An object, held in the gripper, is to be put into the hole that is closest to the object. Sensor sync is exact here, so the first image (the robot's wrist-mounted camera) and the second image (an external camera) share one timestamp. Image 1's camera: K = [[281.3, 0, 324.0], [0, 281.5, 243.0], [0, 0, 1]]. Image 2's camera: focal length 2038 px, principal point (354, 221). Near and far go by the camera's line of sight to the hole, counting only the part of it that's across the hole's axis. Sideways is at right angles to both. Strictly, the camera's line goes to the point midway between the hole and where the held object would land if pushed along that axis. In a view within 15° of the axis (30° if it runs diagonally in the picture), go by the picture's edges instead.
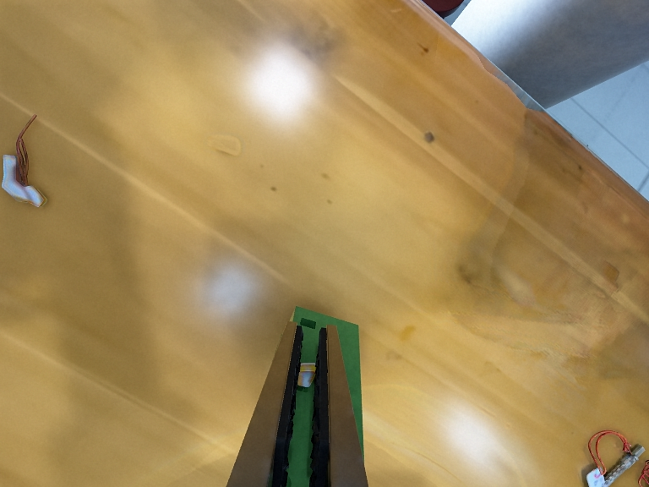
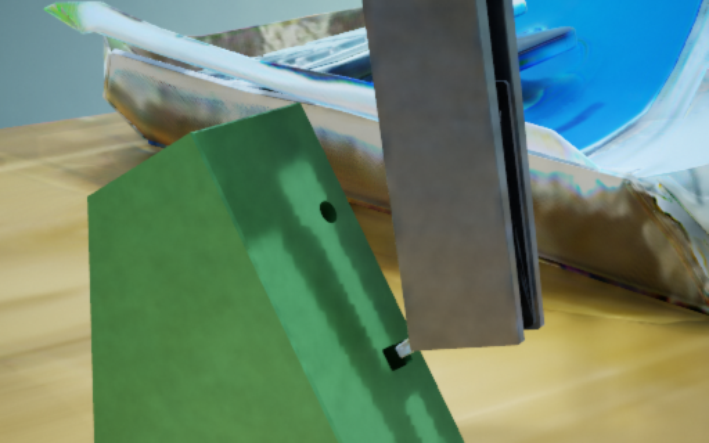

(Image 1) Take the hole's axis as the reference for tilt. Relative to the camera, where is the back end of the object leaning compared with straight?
Toward the camera

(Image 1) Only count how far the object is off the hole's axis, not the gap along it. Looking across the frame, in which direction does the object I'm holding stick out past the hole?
To the right.

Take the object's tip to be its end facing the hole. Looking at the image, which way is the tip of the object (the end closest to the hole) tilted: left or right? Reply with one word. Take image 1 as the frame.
right

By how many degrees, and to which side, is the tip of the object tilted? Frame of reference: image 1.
6° to the right

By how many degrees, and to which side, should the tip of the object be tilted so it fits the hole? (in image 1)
6° to the left
